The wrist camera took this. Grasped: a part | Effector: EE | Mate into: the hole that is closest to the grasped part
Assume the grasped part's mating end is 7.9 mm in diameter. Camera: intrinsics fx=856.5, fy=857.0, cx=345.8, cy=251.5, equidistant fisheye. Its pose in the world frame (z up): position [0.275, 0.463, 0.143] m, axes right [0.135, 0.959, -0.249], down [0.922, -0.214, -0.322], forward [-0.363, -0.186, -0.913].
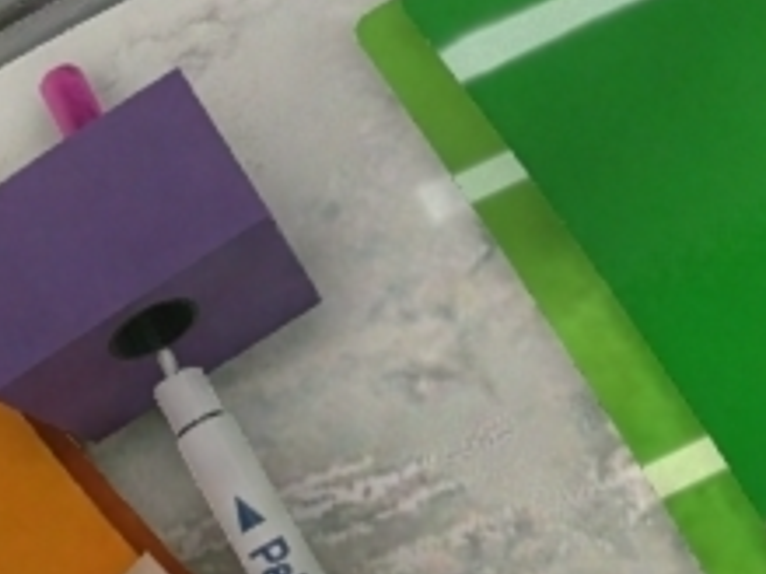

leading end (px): (161, 350)
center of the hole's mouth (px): (154, 330)
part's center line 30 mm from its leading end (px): (257, 524)
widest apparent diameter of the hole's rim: 88 px
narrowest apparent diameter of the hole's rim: 39 px
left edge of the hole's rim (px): (115, 350)
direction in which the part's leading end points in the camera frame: [-0.51, -0.79, 0.34]
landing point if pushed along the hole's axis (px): (151, 331)
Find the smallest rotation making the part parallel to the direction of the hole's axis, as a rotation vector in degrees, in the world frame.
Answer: [2, -4, 1]
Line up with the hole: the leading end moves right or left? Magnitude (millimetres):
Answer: right, 0.5 mm
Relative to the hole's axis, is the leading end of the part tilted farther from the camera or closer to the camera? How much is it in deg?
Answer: closer, 5°
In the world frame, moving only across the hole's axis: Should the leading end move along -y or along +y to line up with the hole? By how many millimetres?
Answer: +y, 0.4 mm
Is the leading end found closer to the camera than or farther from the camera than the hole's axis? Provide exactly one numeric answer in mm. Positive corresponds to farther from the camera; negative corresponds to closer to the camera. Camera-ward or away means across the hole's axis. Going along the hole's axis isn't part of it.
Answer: -0.1
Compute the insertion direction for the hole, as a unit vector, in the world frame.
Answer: [-0.92, -0.40, 0.00]
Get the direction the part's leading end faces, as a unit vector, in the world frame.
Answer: [-0.92, -0.38, 0.08]
